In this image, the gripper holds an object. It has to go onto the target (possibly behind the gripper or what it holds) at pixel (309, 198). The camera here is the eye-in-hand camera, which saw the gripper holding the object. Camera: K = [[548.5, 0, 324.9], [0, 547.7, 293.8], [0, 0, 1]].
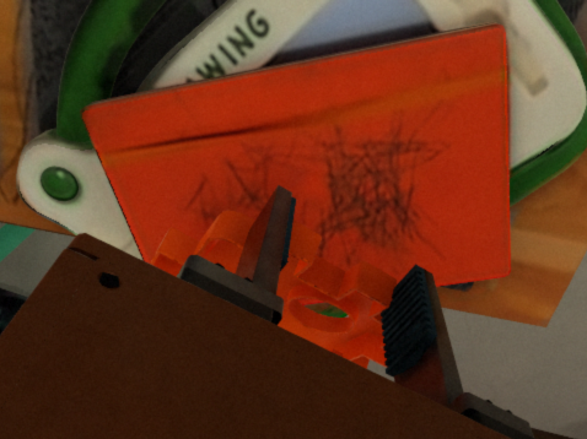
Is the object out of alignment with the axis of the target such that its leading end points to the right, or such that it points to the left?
Right

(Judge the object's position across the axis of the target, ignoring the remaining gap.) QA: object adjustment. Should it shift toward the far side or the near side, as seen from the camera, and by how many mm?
Near side, 28.5 mm

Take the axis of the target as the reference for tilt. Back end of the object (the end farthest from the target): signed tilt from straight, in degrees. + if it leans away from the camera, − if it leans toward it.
30°

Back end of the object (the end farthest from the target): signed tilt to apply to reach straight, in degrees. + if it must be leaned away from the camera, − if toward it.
-30°

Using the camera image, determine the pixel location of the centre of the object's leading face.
(287,295)

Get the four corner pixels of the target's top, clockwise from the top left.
(76,108), (507,22), (510,276), (167,326)

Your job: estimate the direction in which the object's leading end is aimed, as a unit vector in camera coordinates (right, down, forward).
[0.28, -0.84, 0.47]

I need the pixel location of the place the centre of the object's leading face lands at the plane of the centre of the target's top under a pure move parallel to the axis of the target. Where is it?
(295,243)
